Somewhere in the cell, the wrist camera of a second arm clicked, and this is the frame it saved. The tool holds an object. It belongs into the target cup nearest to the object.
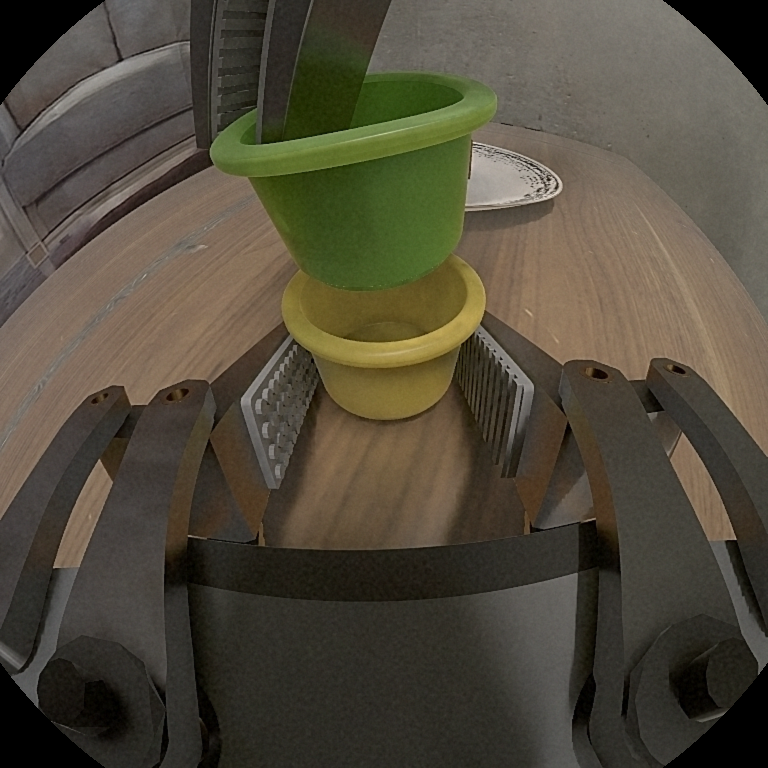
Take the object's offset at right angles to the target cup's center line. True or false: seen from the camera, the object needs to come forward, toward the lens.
False
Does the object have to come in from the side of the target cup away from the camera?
No
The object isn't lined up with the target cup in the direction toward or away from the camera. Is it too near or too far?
Too near
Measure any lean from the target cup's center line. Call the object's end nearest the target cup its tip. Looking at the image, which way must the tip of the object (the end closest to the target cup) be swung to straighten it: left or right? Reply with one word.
left
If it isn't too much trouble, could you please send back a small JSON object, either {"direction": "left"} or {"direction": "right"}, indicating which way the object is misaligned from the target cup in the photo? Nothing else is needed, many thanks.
{"direction": "left"}
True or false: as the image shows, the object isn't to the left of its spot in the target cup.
False
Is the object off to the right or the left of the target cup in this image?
The left
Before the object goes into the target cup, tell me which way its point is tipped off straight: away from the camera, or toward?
Away
